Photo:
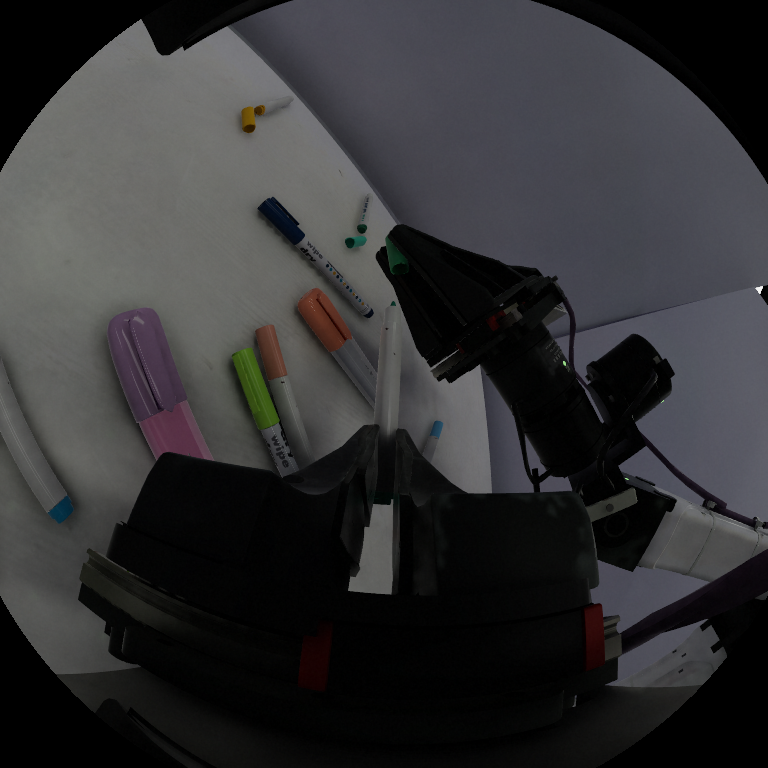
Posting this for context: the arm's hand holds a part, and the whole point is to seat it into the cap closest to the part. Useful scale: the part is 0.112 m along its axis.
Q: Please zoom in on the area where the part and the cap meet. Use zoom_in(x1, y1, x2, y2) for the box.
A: zoom_in(320, 240, 440, 360)
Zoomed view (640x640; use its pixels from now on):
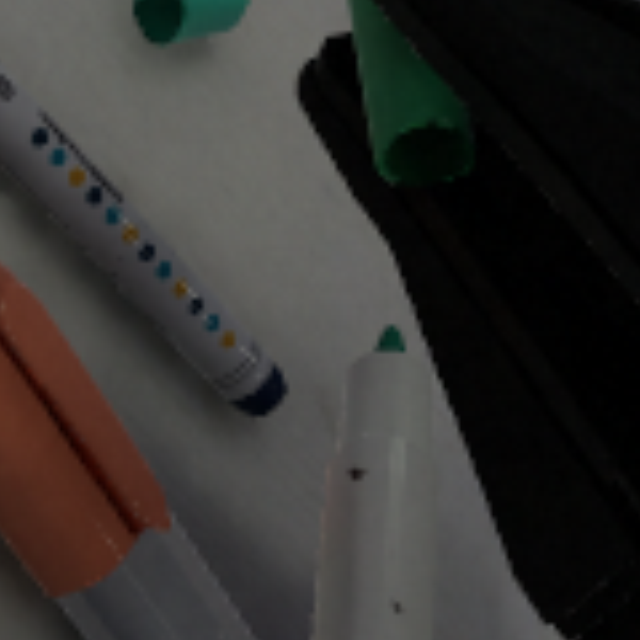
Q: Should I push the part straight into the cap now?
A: No. Tilt the part's rear end 10° right, pivoting on its leading end. Move the part 7 mm right and 2 mm to the near side. Then guide it straight in.
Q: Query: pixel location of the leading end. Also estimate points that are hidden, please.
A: (391, 327)
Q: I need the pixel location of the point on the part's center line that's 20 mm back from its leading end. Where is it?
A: (382, 480)
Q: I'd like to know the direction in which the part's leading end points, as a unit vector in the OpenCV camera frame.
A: [0.06, -0.93, 0.37]
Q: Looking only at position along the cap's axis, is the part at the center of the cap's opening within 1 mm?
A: No
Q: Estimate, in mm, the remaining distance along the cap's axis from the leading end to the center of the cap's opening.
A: 23 mm
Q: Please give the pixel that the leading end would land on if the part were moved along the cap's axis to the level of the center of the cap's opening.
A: (367, 176)
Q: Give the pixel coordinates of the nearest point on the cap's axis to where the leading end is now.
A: (456, 305)
